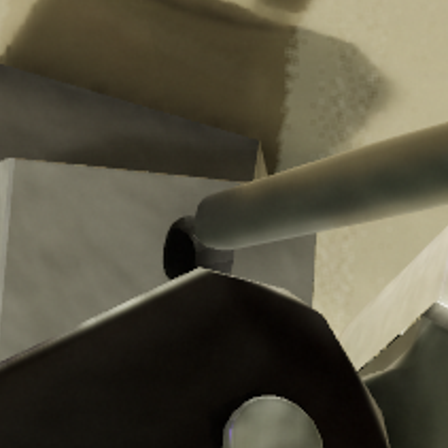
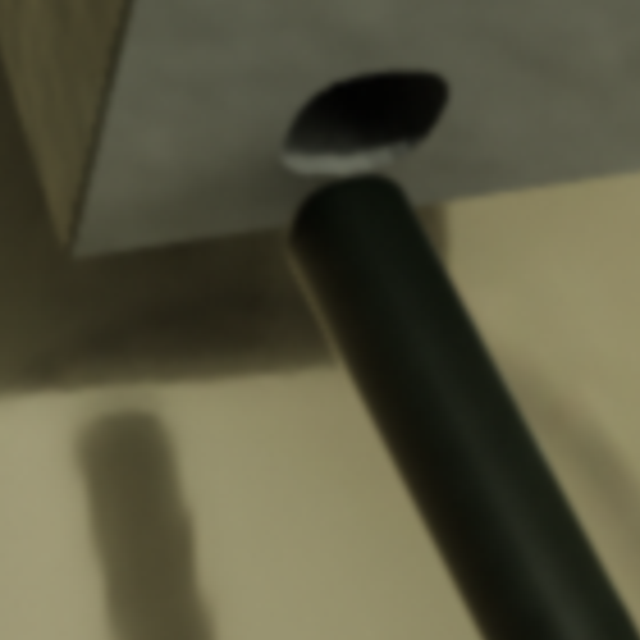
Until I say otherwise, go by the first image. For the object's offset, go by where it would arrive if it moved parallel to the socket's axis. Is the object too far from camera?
Yes

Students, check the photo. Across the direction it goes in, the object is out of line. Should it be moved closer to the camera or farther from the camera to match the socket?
Closer

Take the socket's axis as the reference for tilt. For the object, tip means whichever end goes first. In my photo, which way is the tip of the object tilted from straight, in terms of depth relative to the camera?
Away from the camera

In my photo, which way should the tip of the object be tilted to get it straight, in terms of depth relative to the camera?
Toward the camera

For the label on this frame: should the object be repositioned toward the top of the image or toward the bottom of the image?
Bottom

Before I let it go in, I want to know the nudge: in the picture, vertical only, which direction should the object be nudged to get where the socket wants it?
Down

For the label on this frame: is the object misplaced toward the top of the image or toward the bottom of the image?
Top
